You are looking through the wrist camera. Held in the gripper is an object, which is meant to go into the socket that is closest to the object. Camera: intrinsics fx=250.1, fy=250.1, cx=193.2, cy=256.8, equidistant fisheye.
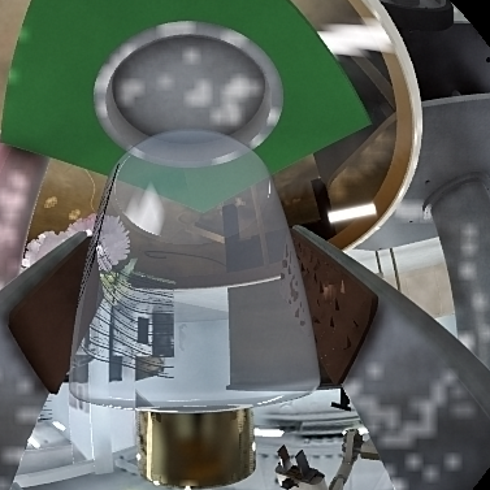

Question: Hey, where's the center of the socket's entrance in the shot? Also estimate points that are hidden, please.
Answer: [188, 109]

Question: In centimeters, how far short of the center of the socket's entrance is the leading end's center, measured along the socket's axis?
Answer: 3.08 cm

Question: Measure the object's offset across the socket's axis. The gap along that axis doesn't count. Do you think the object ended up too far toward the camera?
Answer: No

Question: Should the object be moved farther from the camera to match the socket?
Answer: No

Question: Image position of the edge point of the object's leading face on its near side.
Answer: [190, 126]

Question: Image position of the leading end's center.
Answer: [189, 197]

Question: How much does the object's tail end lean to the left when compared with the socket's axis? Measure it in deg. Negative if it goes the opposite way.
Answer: -1

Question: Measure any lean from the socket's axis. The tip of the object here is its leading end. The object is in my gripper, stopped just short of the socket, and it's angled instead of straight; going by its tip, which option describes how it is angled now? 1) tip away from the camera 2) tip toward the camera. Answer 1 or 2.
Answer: 1

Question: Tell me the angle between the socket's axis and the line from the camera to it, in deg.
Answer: 37 degrees

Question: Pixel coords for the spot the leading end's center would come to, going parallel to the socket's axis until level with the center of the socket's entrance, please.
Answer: [189, 143]

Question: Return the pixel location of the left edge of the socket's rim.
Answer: [107, 114]

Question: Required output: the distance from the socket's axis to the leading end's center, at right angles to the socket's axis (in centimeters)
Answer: 2.06 cm

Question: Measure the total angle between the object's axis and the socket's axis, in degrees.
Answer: 12 degrees
